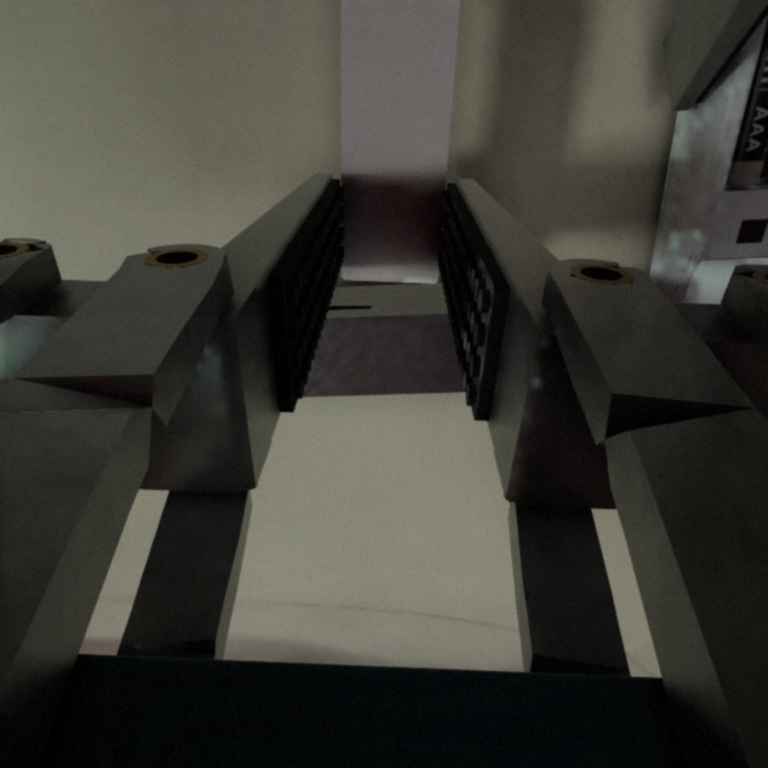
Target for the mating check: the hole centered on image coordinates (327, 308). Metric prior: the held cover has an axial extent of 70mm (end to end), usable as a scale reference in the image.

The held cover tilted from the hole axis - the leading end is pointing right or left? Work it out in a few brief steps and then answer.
Leading end at (389, 281)
50 mm back along its center line: (398, 60)
If it were straight, that would be at (380, 60)
The difference has a component of 18.1 px right
At about 4.43 px/mm, that's 18.1 / 4.43 = 4.1 mm
Its rear end leans asin(4.1 / 50) = 5° that way, so its leading end points left
Answer: Left
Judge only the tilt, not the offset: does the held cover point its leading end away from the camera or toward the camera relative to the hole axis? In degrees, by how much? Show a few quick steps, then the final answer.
If it were straight, the held cover would be seen about 77° from end-on
It's seen about 77° from end-on
Its rear end leans 77 - 77 = 0°
Answer: 0°
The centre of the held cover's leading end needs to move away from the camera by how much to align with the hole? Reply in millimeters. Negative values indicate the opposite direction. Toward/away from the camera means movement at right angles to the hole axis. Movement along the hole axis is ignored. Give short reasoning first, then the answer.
Leading end at (389, 281), hole at (327, 308)
Gap along the axis ≈ 9.7 mm
Pushed straight in, it lands at (391, 316)
Its miss has a component of 12.6 px toward the camera
Scale that way ≈ 1.01 px/mm
Offset = 12.6 / 1.01 = 12.5 mm
Answer: 12.5
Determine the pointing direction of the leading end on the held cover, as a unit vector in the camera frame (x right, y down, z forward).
[-0.03, 0.91, 0.41]
